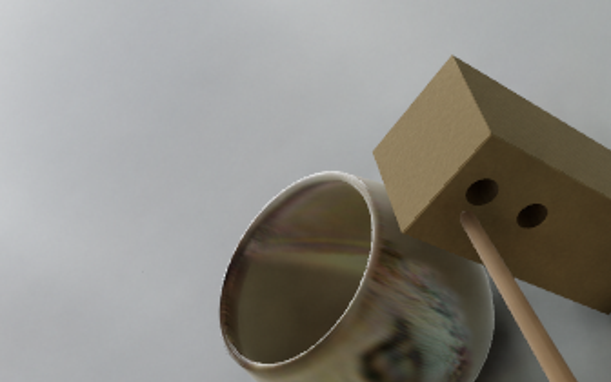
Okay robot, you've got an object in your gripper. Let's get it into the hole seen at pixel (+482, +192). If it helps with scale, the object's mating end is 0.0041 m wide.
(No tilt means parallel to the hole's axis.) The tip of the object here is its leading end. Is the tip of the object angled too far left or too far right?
Too far left

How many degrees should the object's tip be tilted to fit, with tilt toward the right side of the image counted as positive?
5°

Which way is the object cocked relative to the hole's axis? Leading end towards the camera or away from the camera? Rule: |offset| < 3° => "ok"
Away

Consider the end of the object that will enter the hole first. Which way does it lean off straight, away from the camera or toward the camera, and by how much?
Away from the camera, 6°

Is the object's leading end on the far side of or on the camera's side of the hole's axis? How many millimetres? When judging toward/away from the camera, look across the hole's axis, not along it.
2.2 mm to the far side

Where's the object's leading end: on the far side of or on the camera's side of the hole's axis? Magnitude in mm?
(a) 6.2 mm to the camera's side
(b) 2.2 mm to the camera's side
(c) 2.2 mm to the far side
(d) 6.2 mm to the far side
c

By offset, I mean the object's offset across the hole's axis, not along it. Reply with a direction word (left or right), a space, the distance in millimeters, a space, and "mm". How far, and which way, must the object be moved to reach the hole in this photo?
right 5.9 mm
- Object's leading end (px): [465, 214]
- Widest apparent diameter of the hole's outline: 35 px
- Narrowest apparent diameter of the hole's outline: 24 px
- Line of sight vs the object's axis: 41°
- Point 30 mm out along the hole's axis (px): [523, 282]
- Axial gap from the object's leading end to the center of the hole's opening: 2.1 mm
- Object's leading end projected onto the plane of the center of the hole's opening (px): [462, 208]
